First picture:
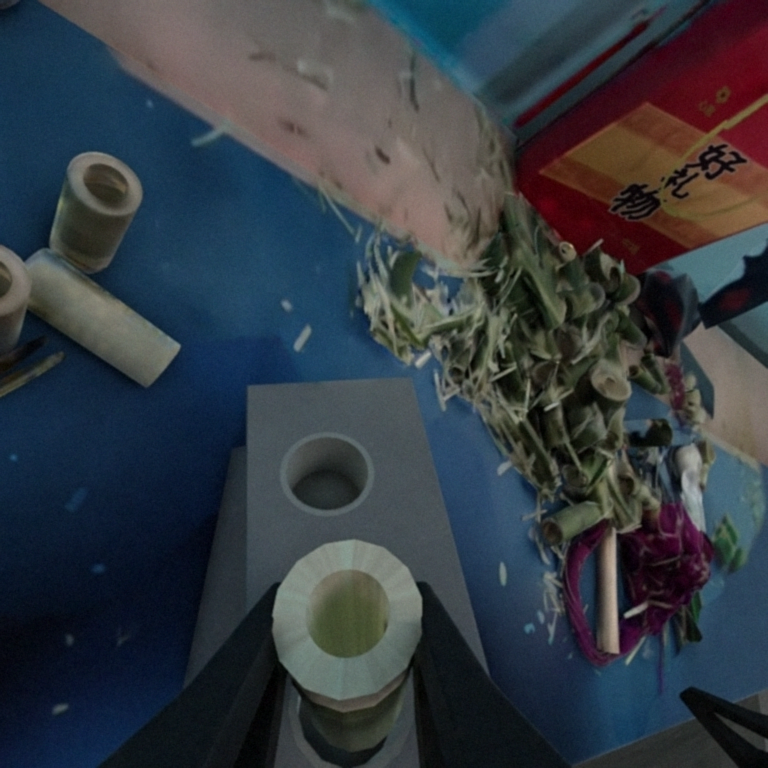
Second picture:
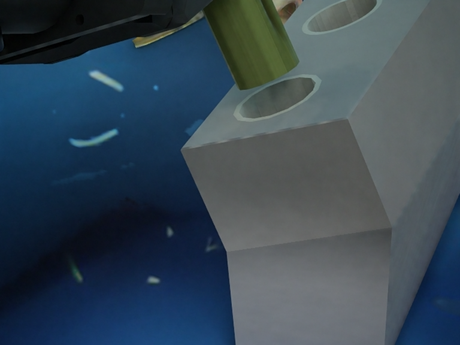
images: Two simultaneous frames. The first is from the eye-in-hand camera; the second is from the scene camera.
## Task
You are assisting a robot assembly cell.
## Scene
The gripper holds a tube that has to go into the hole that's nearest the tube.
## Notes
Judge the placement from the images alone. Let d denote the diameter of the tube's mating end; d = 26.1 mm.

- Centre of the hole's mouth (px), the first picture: [352, 698]
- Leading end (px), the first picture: [355, 692]
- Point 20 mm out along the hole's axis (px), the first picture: [358, 689]
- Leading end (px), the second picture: [268, 74]
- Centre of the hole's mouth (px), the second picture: [277, 97]
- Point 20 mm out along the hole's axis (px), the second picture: [258, 52]
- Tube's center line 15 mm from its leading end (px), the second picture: [252, 39]
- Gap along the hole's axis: 9.8 mm
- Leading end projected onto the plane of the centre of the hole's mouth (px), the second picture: [277, 97]
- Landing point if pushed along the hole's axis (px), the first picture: [352, 697]
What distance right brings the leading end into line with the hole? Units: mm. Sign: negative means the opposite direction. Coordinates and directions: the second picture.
-0.3
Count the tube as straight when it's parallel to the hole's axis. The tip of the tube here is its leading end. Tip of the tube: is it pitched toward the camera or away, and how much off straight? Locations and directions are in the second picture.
Toward, 8°
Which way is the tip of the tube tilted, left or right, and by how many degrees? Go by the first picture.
Right, 6 degrees
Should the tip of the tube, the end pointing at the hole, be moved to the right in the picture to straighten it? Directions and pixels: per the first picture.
No
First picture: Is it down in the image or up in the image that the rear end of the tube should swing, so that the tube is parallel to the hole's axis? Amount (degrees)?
Down, 5 degrees
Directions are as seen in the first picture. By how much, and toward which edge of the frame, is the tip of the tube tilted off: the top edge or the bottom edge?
5° toward the bottom edge
